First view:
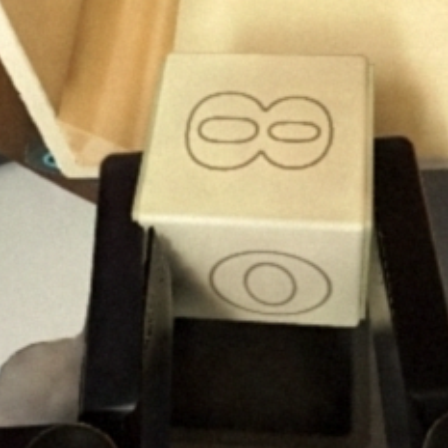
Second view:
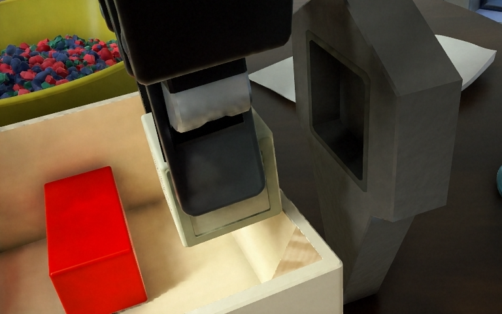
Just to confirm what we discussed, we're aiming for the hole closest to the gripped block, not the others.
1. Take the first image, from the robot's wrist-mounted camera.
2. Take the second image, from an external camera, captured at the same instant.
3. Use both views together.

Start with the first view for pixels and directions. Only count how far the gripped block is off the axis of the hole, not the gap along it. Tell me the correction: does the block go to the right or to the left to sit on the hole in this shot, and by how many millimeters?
To the left, 3 millimeters
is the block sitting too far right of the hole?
yes
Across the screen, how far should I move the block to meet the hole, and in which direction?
3 mm to the left
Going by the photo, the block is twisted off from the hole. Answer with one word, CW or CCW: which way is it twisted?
CW
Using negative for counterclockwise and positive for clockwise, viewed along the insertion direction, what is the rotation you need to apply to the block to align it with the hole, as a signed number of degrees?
-2°
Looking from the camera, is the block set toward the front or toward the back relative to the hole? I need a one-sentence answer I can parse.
It is set toward the back.
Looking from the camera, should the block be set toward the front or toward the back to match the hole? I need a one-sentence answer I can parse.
It should be set toward the front.
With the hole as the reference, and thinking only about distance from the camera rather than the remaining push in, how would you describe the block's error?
Further from the camera than the target
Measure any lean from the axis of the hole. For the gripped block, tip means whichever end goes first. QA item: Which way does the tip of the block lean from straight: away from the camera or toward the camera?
The tip leans 3° toward the camera.
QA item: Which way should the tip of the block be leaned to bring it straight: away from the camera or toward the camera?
The tip should be leaned 3° away from the camera.
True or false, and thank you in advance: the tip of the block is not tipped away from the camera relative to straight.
True
